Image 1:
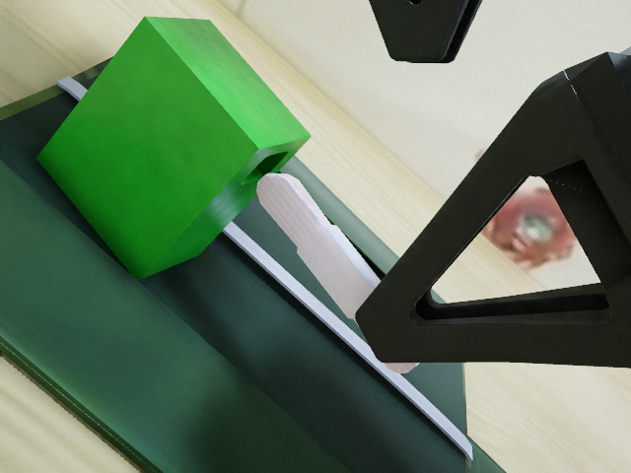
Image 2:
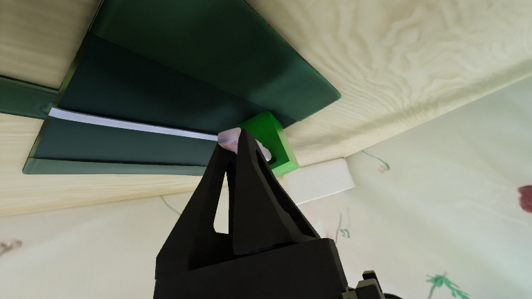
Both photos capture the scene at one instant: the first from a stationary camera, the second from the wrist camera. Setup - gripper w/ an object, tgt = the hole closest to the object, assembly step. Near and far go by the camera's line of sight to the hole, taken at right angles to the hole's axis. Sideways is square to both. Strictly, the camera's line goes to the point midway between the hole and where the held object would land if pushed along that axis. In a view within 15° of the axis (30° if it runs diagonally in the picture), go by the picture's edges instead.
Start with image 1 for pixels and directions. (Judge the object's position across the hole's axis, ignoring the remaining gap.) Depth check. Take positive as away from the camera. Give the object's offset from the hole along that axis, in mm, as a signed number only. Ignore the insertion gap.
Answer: +2.0
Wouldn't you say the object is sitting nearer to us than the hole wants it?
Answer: No
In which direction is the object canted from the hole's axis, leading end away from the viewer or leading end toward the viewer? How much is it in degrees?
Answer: Toward, 1°
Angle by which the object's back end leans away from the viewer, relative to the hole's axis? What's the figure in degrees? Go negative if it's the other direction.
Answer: 1
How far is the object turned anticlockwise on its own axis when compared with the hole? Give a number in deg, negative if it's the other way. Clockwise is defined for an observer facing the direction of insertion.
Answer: -13
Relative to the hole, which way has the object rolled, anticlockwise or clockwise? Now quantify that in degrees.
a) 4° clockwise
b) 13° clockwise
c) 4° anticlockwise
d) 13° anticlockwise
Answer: b
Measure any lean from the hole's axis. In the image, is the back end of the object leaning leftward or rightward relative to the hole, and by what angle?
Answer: Leftward, 3°
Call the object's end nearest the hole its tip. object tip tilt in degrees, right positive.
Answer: 3
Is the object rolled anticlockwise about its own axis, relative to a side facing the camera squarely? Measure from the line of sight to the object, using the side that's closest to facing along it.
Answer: Yes
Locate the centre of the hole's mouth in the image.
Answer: (265, 167)
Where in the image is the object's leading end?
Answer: (269, 178)
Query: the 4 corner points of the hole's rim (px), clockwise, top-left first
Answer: (266, 156), (291, 149), (264, 178), (237, 186)
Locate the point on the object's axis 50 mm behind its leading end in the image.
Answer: (384, 324)
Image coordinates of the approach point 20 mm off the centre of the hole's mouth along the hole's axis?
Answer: (313, 223)
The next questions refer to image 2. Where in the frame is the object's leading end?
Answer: (264, 157)
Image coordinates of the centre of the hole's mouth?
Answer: (267, 159)
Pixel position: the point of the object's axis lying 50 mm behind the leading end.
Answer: (237, 141)
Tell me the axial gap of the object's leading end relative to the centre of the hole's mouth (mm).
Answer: 2.4 mm
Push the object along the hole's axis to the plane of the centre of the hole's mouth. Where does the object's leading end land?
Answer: (265, 157)
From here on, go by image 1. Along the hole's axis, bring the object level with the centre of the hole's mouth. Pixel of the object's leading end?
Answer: (263, 171)
